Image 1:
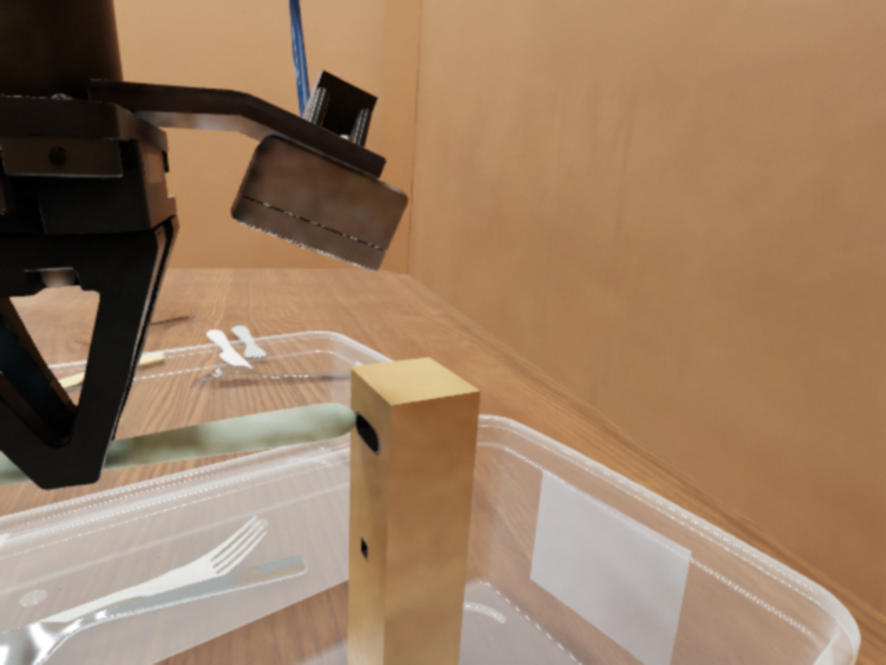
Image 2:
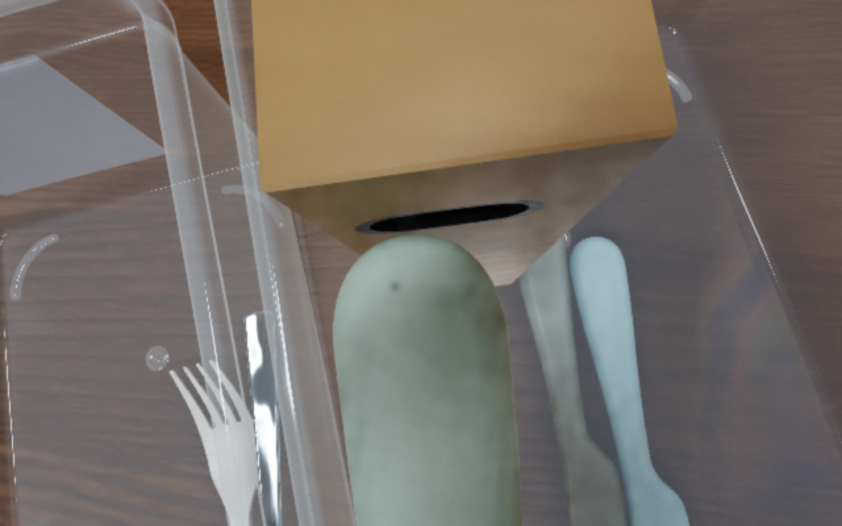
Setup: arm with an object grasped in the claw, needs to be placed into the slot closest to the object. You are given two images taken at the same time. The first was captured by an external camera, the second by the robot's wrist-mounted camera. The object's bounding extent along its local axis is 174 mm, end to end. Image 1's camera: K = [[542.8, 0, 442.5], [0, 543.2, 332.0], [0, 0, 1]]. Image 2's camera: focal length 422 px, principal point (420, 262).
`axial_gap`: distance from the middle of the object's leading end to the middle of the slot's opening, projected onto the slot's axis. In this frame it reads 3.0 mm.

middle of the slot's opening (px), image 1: (366, 432)
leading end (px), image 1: (354, 416)
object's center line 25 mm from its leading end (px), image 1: (288, 426)
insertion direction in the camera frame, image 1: [0.87, -0.08, 0.48]
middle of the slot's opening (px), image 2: (448, 218)
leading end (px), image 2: (407, 236)
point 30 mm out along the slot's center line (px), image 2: (473, 434)
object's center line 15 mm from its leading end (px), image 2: (419, 350)
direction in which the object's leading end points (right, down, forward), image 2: [-0.11, -0.98, 0.16]
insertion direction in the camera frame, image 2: [-0.10, -0.98, 0.16]
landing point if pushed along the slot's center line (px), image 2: (405, 214)
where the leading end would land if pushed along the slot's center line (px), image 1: (361, 414)

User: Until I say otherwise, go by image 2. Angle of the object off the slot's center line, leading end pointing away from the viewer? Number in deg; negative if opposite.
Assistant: 0

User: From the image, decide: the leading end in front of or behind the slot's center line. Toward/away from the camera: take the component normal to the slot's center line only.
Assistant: in front

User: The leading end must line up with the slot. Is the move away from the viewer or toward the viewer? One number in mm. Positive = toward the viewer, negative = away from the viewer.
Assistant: -4.6

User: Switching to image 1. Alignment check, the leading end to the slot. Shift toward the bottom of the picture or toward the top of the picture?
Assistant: down

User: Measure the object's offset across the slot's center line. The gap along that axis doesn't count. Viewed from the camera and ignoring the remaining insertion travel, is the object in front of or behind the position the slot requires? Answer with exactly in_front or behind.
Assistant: behind

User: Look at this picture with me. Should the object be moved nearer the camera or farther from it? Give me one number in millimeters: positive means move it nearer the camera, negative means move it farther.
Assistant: +2.8 mm
